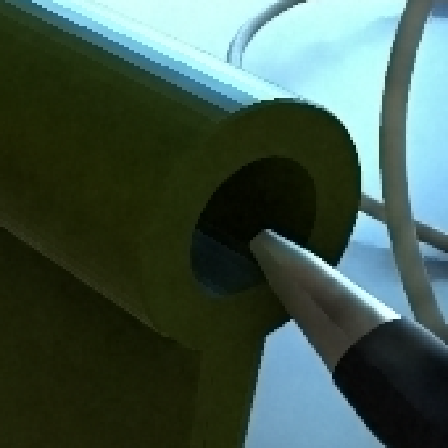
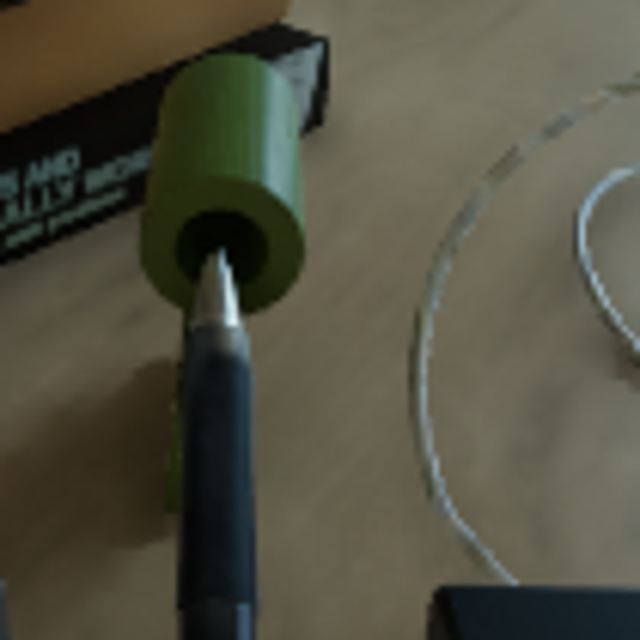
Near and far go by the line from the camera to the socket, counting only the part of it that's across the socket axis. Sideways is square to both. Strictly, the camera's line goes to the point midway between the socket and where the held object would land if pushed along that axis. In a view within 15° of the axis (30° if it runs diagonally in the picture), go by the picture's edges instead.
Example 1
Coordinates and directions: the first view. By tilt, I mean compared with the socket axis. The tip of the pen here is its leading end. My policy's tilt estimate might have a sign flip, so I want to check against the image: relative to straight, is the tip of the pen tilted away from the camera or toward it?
The tip is tilted toward the camera.
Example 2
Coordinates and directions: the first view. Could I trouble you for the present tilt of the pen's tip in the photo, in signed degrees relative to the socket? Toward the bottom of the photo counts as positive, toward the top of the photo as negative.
-15°
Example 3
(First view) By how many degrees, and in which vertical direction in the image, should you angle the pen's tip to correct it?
15° down
